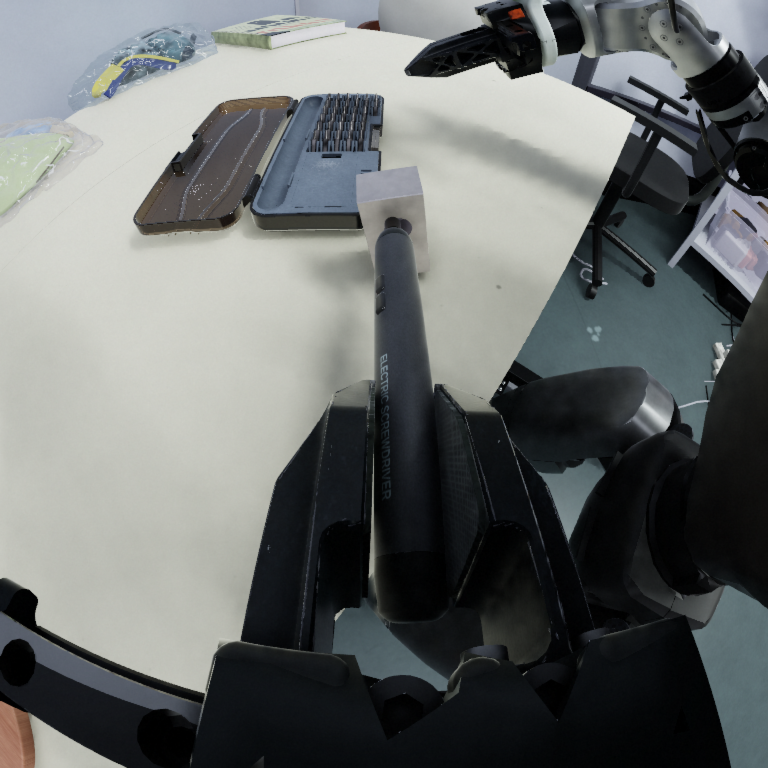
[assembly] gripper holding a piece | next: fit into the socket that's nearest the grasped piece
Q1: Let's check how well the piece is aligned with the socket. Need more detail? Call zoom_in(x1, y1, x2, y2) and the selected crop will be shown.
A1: zoom_in(340, 200, 440, 300)
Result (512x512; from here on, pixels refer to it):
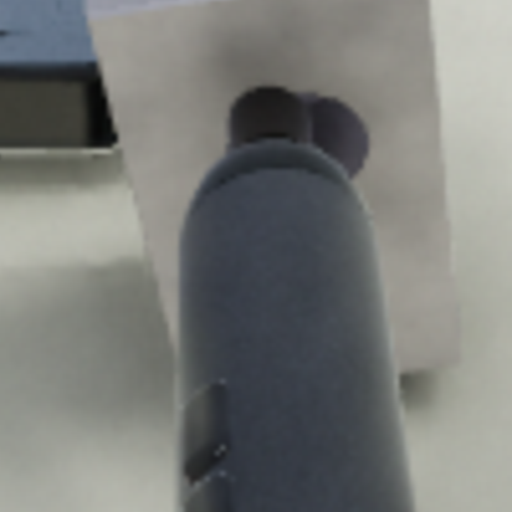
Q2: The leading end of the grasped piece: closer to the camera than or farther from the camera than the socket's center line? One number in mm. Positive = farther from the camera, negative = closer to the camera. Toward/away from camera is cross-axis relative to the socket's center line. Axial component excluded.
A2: -5
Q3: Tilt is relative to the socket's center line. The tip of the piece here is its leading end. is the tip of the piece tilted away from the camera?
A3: yes
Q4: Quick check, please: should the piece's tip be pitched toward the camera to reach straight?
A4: Yes
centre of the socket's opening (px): (298, 148)
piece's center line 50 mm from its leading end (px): (290, 438)
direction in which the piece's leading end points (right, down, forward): [-0.01, -0.78, 0.63]
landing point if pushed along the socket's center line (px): (267, 107)
